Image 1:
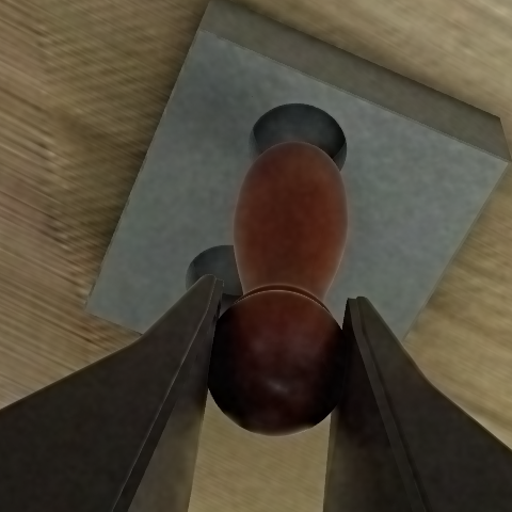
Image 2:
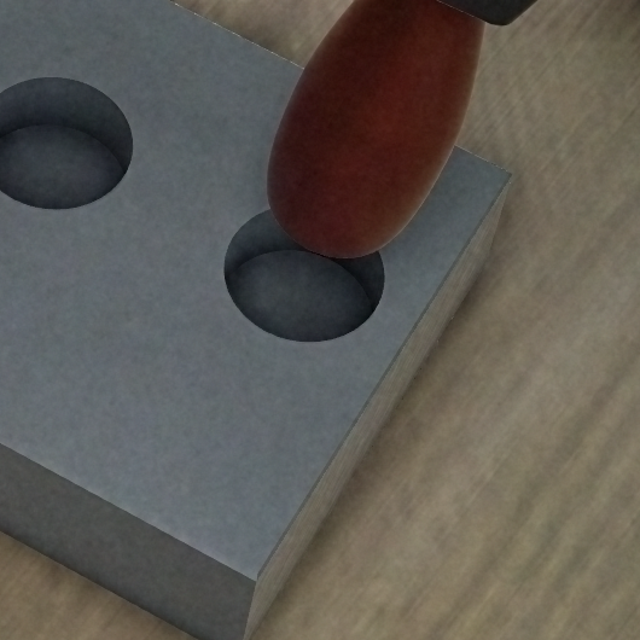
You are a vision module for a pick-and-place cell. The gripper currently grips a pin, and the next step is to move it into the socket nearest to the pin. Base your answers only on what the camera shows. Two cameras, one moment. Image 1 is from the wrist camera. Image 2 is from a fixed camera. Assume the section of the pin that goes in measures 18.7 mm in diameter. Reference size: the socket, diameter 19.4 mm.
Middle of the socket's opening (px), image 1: (297, 149)
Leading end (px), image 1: (294, 183)
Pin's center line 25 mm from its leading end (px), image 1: (289, 237)
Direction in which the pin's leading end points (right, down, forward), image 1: [0.05, -0.34, 0.94]
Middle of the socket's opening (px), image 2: (304, 272)
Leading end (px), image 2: (334, 199)
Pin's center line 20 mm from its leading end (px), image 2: (378, 108)
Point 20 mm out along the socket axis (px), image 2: (324, 181)
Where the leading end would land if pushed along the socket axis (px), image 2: (316, 277)
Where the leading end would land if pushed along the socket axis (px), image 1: (299, 142)
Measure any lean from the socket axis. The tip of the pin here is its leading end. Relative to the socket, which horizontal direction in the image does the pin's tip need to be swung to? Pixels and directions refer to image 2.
Right
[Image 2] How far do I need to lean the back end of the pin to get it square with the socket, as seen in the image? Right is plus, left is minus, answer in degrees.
-7°
